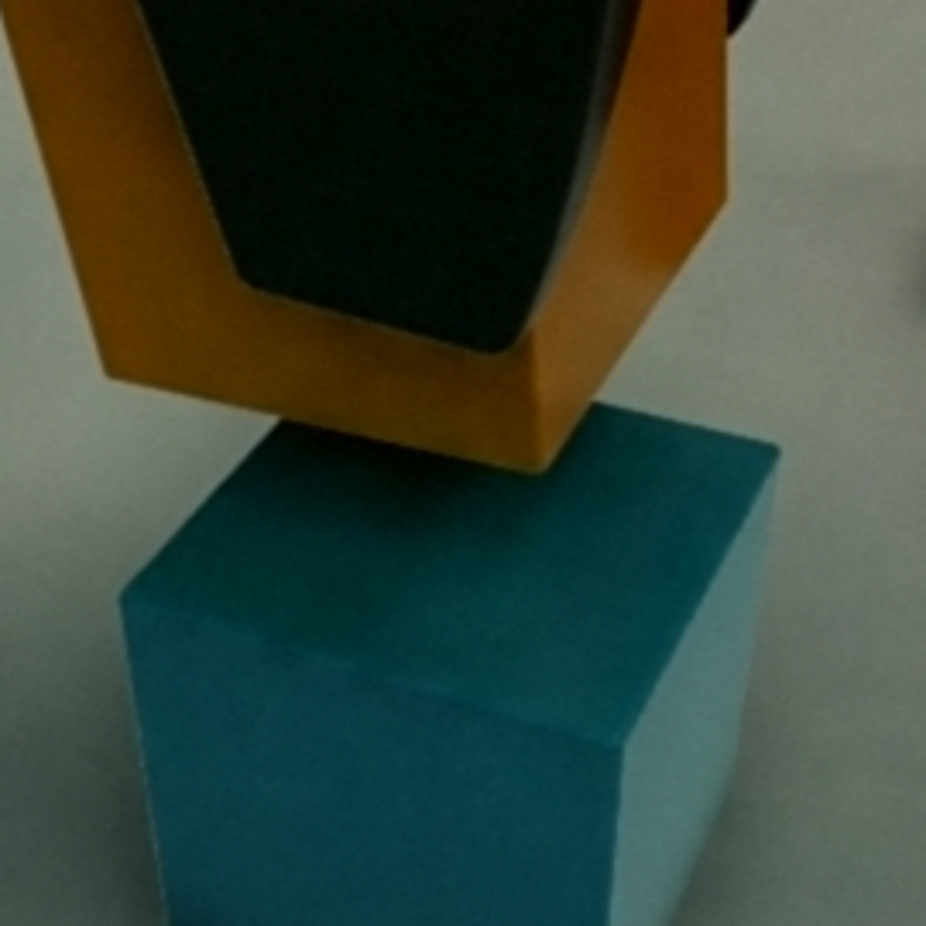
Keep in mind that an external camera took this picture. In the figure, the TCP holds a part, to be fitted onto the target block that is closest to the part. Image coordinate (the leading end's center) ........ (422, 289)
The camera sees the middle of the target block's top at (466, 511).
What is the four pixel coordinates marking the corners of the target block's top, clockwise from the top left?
(348, 337), (787, 436), (625, 746), (109, 593)

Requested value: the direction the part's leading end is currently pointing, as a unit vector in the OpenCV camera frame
[0.13, 0.73, 0.67]

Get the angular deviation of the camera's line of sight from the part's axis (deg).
57 degrees

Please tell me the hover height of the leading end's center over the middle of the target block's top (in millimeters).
8 mm

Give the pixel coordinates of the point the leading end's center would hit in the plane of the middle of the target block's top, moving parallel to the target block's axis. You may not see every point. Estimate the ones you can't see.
(422, 374)

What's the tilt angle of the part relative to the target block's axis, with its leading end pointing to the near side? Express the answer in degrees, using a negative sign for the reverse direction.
-4

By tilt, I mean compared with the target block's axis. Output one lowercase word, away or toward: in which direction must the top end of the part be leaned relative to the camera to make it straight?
away

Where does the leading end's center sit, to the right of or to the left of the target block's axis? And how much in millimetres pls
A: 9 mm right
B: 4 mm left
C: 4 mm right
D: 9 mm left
B

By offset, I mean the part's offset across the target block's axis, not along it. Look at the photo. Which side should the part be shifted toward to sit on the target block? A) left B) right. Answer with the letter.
B

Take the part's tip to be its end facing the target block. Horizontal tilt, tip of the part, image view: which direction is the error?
Right

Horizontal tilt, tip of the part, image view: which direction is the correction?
Left

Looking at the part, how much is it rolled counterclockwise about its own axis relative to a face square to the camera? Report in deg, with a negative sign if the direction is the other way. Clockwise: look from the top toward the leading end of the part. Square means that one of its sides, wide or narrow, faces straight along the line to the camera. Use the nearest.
-31

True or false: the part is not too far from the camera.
False

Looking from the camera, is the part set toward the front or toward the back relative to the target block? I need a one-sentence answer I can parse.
It is set toward the back.

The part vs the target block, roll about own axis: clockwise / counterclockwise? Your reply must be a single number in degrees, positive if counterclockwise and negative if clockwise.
-3

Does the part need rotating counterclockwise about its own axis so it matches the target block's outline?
Yes

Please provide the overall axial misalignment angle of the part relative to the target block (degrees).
8 degrees
